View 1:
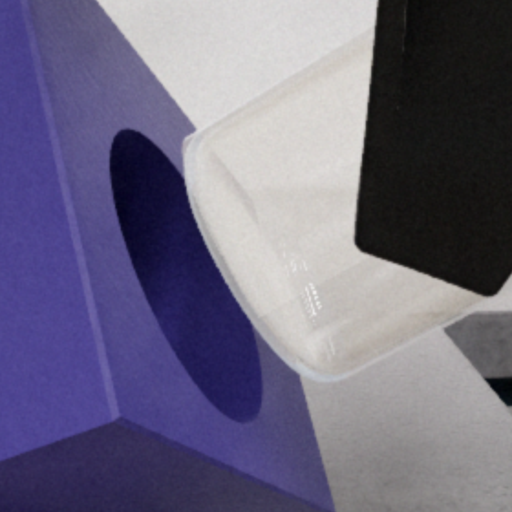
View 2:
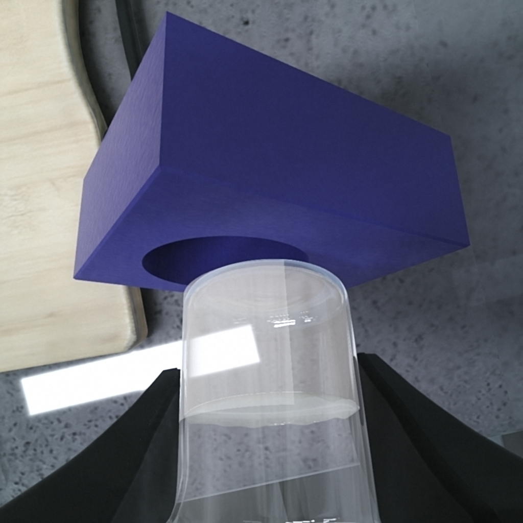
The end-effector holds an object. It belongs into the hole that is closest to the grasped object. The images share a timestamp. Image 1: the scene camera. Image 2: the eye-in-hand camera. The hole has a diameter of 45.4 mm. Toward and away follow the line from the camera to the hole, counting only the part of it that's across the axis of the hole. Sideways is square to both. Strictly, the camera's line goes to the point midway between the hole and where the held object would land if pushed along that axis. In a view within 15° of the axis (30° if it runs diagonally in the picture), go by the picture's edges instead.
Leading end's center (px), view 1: (251, 274)
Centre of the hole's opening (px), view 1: (196, 282)
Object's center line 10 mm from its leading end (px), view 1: (303, 245)
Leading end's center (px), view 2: (265, 288)
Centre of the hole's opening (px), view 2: (227, 266)
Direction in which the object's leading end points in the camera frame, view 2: [-0.04, -0.89, 0.45]
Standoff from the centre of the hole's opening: 5.9 mm
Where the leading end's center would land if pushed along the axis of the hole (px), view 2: (264, 267)
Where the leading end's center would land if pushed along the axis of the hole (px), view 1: (219, 286)
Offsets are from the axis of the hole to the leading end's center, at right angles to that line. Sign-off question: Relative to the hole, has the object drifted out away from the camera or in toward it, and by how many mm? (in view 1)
Out away from the camera, 10.4 mm
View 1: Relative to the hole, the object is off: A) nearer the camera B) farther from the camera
B
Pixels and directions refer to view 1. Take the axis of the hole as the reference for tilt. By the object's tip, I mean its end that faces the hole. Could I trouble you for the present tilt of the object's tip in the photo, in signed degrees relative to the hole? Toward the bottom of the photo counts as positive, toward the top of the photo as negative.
+8.3°
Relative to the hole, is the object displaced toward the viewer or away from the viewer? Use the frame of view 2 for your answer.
Away from the viewer
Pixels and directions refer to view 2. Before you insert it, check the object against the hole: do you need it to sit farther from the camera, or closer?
Closer
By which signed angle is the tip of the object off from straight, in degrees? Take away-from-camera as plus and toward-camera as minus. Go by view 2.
+8.3°
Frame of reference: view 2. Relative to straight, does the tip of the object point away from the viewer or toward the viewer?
away
